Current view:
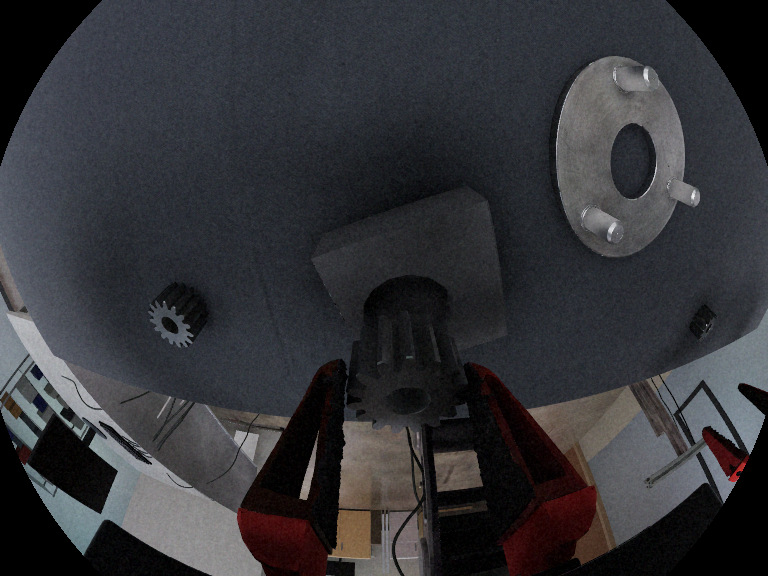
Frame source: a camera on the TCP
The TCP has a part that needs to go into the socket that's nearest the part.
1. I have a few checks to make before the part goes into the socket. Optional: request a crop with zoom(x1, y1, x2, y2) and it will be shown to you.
zoom(260, 210, 480, 430)
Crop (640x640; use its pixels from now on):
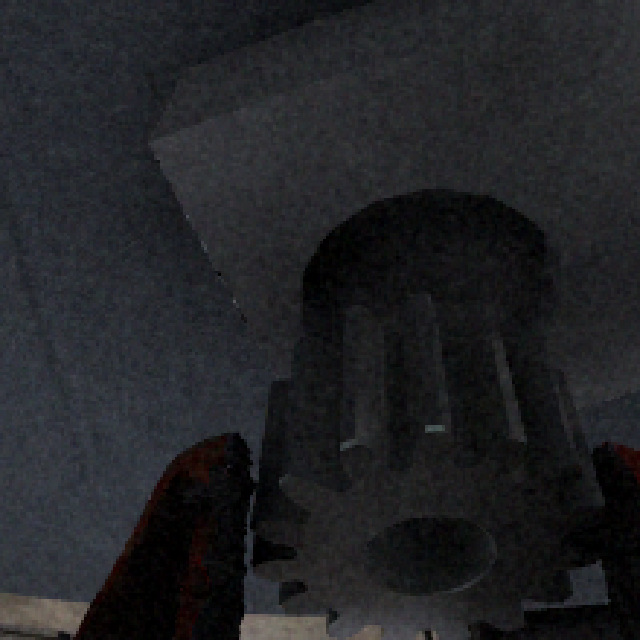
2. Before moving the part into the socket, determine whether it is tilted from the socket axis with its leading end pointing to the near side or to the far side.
far side
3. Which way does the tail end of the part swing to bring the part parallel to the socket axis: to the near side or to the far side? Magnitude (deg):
far side, 4 degrees
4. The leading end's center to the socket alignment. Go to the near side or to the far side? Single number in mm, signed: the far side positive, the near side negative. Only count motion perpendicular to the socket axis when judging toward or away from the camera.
4.1
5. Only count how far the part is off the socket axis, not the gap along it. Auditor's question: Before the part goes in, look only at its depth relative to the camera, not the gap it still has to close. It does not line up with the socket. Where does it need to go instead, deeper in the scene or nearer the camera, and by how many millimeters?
Deeper in the scene, 4.1 mm
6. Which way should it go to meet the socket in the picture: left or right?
Right
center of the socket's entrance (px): [432, 305]
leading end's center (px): [418, 418]
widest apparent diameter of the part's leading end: 299 px
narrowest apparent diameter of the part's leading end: 223 px
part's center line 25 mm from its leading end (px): [429, 557]
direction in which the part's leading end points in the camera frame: [0.00, -0.47, 0.88]
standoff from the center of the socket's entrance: 30.5 mm
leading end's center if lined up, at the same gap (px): [449, 434]
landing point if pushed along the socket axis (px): [406, 289]
